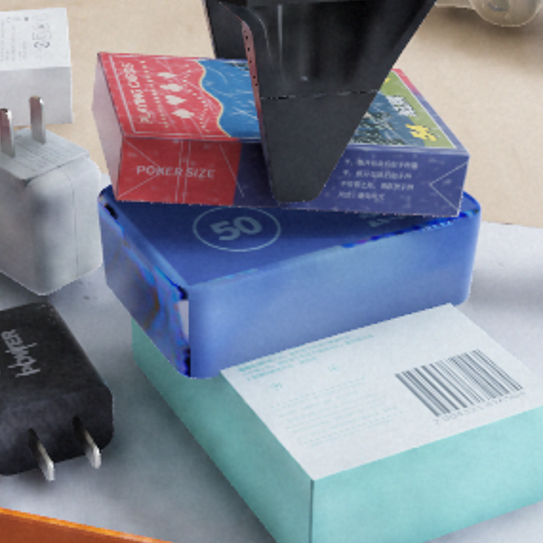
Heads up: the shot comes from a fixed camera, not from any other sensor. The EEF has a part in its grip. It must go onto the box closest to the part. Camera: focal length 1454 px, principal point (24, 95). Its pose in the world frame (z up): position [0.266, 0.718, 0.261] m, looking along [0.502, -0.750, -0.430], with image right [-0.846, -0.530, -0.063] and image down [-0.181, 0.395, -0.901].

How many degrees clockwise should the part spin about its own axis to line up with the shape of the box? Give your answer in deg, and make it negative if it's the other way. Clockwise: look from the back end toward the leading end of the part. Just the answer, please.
-17
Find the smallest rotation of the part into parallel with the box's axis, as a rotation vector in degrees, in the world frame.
[-8, 5, 0]
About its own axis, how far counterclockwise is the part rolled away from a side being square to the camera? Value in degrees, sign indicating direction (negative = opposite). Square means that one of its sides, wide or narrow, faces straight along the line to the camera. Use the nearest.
16
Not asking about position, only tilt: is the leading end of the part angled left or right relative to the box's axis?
Left
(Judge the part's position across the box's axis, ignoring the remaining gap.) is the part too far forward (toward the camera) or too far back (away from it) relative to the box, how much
too far back, 5.1 mm
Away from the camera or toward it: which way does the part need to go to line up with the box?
toward
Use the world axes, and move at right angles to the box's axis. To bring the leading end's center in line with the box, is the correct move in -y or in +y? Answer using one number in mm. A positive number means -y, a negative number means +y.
-2.4
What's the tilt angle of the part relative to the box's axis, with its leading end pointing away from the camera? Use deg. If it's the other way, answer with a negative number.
-5
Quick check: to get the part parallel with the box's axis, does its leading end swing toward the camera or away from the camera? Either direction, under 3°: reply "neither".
Away
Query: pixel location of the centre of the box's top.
(285, 197)
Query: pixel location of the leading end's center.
(263, 161)
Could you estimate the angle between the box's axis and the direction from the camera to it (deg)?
60°
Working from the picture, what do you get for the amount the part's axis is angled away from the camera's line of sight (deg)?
67°
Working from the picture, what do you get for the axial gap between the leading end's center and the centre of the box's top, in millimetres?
8.2 mm
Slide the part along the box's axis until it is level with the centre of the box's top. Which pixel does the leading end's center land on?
(263, 187)
